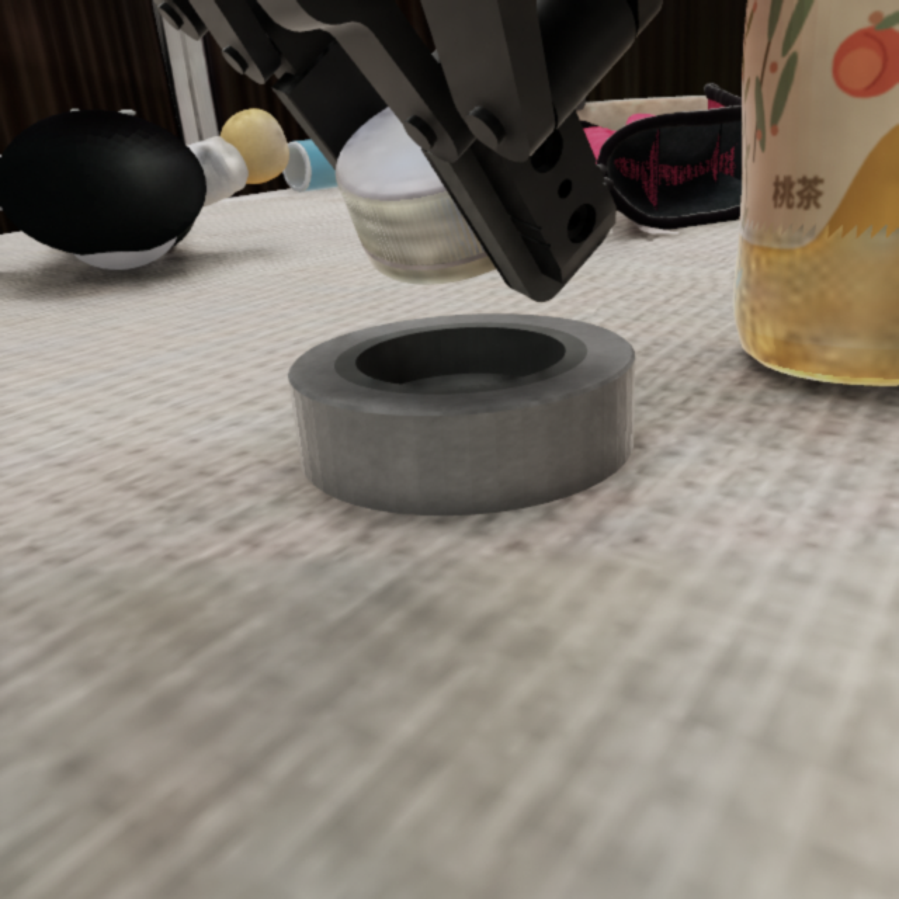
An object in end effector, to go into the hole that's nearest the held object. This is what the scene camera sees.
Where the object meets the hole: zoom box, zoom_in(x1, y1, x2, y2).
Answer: zoom_in(270, 140, 630, 500)
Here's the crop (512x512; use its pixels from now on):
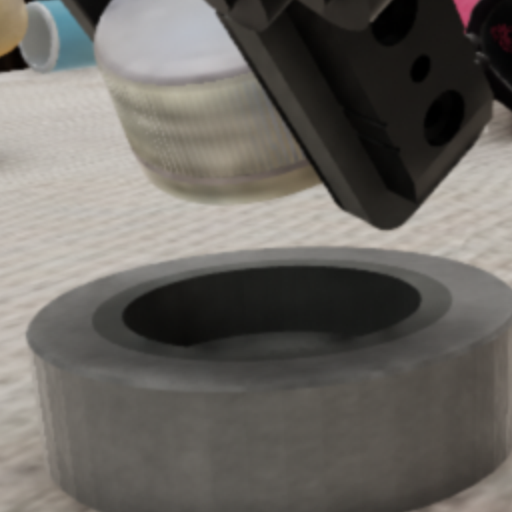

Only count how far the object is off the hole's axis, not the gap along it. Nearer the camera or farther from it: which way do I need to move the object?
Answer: Nearer the camera.

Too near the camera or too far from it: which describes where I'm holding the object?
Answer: Too far from it.

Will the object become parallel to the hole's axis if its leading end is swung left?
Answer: yes

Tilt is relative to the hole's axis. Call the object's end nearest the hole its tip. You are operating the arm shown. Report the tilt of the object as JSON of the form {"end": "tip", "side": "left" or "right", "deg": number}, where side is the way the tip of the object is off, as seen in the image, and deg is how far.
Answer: {"end": "tip", "side": "right", "deg": 13}

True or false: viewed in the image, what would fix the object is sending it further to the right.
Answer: False

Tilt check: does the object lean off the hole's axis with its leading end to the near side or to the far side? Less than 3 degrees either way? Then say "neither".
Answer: far side

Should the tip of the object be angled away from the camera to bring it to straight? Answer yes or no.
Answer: no

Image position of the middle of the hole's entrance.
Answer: (271, 303)

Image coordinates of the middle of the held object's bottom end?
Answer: (275, 109)

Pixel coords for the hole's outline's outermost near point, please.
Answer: (272, 349)

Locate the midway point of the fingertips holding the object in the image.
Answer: (290, 88)

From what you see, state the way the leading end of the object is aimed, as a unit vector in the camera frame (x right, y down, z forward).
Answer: [0.29, 0.64, 0.71]

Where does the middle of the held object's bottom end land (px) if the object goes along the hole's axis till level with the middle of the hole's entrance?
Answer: (286, 295)
